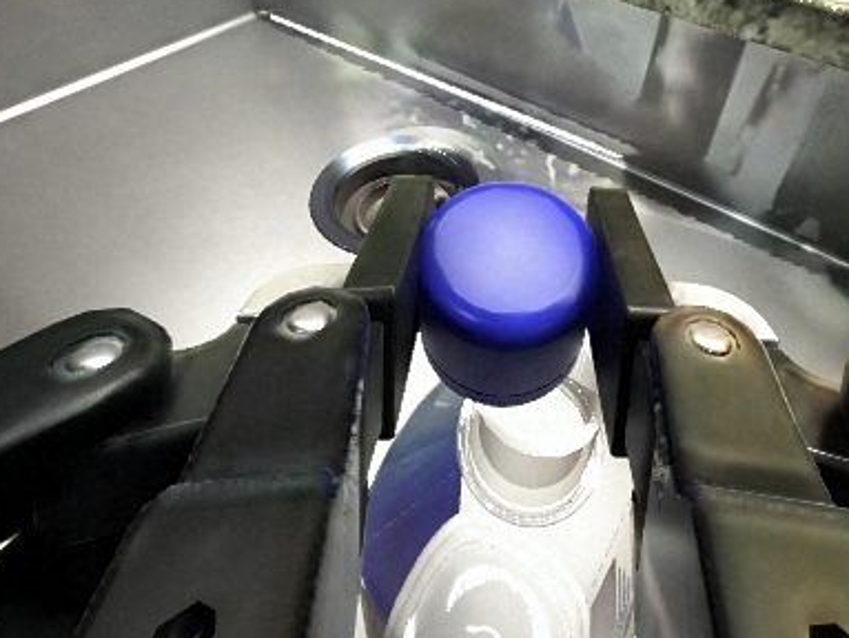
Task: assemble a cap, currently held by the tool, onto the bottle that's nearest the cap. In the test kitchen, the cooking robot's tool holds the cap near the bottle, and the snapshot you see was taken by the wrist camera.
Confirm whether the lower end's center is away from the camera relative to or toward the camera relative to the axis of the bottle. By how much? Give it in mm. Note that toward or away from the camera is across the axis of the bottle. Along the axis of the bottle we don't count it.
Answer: 3 mm away
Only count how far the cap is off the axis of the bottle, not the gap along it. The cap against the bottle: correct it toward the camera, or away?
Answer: toward the camera
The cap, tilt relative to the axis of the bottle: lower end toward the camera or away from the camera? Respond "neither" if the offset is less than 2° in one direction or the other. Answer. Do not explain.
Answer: Away
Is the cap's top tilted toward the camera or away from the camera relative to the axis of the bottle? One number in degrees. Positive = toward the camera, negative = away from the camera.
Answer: +4
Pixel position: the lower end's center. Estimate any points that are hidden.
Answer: (502,318)
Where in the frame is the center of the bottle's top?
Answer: (540,380)
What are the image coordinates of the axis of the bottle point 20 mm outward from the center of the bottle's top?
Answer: (552,315)
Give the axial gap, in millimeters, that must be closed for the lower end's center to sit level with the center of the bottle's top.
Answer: 12 mm
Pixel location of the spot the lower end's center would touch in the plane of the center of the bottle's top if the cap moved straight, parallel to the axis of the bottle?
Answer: (498,355)
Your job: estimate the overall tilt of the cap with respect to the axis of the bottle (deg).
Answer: 4
